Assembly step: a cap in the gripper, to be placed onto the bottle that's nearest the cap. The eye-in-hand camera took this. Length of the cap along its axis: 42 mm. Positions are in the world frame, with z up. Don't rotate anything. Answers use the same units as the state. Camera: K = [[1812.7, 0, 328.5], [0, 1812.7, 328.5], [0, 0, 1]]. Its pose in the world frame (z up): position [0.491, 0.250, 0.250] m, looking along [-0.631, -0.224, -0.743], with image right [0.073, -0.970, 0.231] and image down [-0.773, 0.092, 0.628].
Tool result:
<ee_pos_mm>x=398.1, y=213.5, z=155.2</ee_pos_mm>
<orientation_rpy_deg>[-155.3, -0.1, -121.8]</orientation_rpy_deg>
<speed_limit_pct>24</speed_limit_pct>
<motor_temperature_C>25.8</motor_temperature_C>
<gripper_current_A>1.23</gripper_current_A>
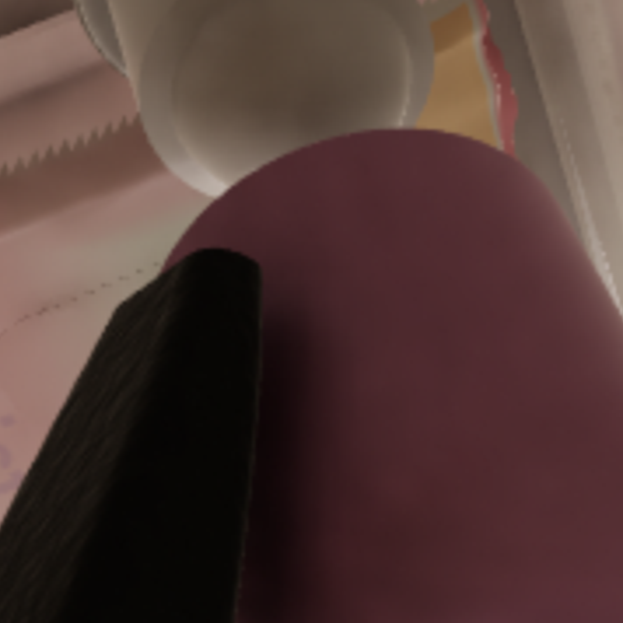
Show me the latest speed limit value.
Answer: 24%
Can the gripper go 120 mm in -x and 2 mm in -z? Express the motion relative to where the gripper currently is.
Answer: x=-120.0, y=0.0, z=-2.0
